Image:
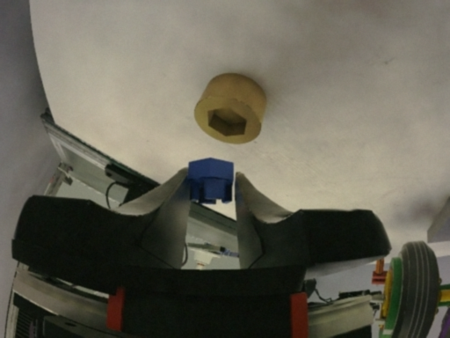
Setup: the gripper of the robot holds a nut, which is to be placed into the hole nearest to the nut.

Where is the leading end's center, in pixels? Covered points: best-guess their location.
(211, 166)
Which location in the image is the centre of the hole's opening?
(226, 122)
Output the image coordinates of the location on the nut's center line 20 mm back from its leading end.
(210, 195)
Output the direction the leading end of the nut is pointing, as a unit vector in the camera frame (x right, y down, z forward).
[0.01, -0.95, 0.31]
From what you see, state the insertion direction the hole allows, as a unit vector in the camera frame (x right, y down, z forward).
[0.27, -0.84, 0.46]
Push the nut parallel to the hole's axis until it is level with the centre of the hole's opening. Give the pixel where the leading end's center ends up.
(226, 124)
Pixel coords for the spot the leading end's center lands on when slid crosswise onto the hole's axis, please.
(211, 164)
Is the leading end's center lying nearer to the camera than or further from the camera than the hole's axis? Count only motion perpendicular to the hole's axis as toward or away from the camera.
further
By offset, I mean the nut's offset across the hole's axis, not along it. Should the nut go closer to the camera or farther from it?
Closer
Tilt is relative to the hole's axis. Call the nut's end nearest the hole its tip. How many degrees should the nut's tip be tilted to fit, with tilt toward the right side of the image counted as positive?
17°
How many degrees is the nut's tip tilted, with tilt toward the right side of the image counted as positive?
-17°
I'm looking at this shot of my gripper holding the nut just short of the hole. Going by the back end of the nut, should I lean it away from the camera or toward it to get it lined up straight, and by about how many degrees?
Toward the camera, 7°
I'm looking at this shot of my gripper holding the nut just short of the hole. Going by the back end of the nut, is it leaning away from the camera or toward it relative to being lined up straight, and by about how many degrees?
Away from the camera, 7°
